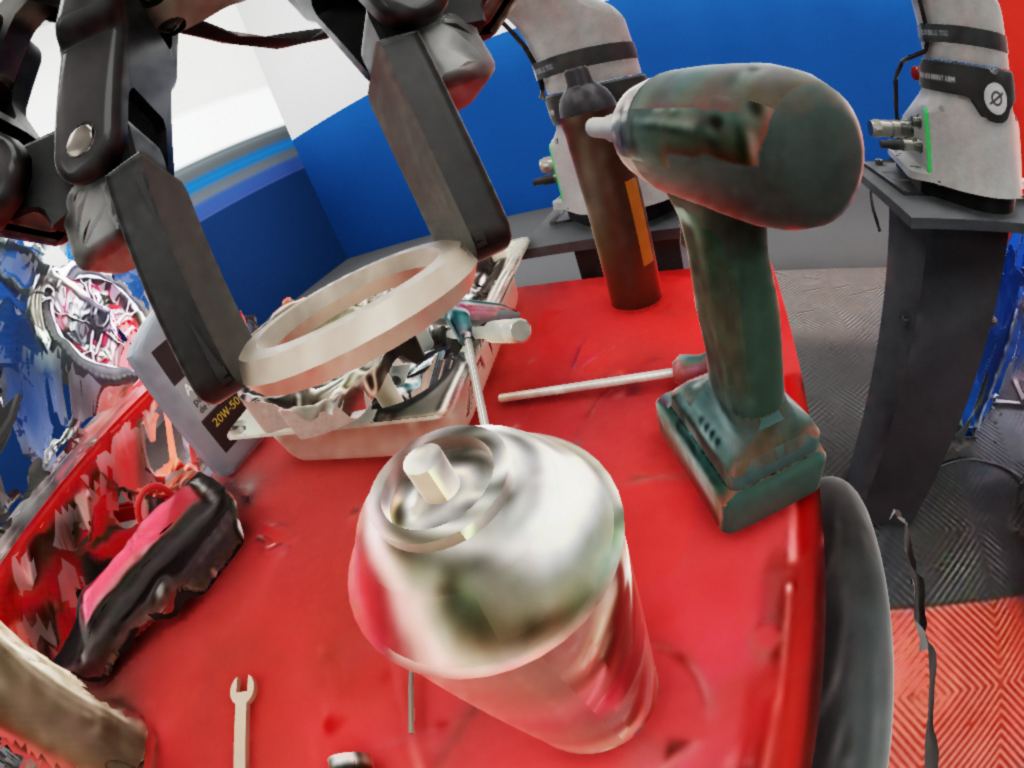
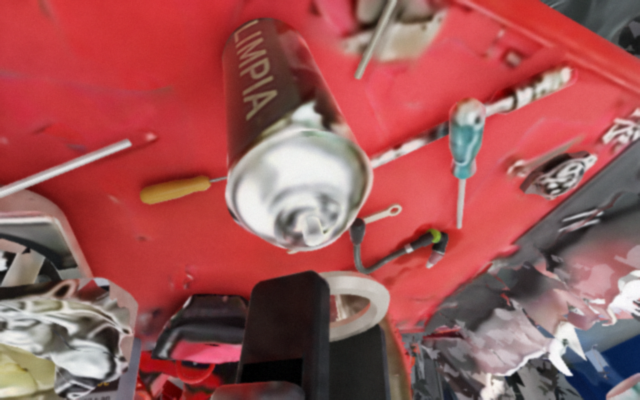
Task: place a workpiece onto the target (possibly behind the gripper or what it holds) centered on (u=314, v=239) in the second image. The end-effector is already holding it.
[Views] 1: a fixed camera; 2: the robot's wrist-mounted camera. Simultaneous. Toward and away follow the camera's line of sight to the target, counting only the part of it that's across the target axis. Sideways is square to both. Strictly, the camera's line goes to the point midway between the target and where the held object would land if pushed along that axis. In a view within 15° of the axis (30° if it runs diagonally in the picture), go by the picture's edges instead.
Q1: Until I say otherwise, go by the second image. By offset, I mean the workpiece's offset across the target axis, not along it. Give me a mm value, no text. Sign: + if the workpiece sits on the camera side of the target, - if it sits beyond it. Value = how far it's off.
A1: 2.1

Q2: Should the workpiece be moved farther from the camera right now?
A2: Yes

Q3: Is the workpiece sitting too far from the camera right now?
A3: No

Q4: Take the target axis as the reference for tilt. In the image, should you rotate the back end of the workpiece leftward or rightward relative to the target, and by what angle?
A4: Rightward, 4.7°

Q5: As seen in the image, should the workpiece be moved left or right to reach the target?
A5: Right

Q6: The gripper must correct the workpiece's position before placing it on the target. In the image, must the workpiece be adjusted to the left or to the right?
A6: To the right

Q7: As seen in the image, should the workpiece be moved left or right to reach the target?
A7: Right
